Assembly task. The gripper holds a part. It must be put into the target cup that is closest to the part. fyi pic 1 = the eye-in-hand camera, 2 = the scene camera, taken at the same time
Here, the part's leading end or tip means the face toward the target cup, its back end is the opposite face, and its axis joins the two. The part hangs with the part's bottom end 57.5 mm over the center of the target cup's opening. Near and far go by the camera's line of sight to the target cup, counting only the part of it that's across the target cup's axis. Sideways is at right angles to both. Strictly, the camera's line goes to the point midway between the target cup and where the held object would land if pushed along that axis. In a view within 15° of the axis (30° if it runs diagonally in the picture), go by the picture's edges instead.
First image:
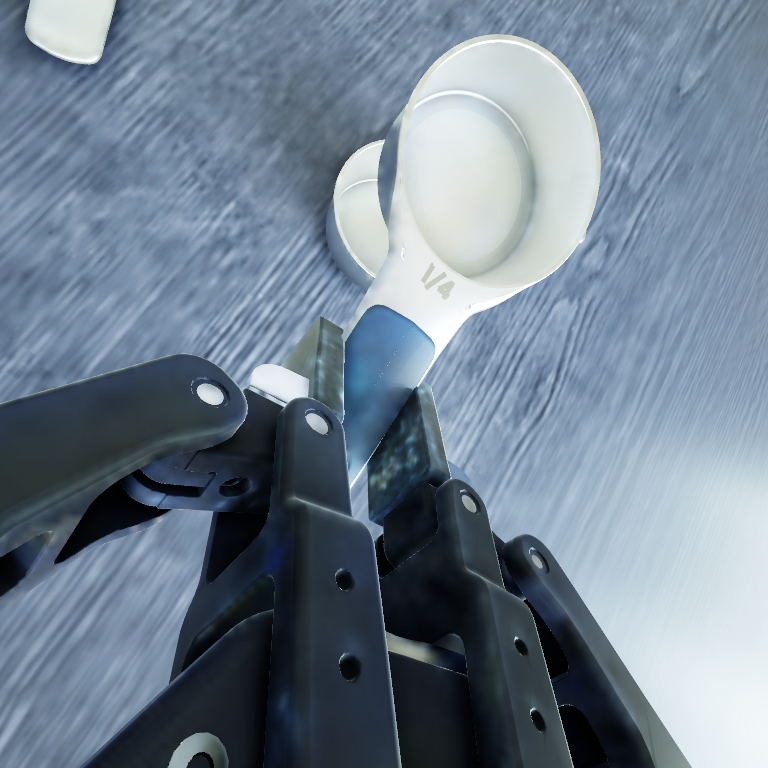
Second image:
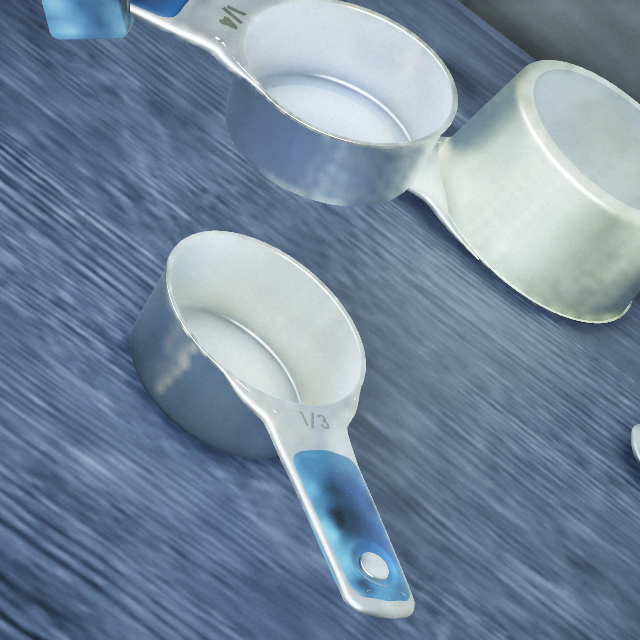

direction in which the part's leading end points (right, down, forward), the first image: [-0.34, -0.21, 0.92]
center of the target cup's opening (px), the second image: [267, 317]
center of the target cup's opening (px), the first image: [407, 214]
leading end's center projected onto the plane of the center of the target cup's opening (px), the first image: [387, 249]
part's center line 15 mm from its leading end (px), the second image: [338, 98]
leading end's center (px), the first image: [459, 189]
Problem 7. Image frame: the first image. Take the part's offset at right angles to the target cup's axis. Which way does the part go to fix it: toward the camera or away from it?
Away from the camera, 18.1 mm.
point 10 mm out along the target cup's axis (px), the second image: [286, 294]
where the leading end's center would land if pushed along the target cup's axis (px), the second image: [212, 280]
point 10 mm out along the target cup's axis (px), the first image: [417, 205]
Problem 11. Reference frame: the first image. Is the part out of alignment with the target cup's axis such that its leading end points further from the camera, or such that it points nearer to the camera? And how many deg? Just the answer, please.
11° further
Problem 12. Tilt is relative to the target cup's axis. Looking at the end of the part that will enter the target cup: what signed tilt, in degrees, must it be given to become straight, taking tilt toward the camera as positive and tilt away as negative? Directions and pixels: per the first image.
11°
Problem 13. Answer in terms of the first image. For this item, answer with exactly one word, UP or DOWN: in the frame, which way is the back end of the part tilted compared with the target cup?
DOWN
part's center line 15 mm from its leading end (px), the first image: [486, 179]
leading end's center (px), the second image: [321, 140]
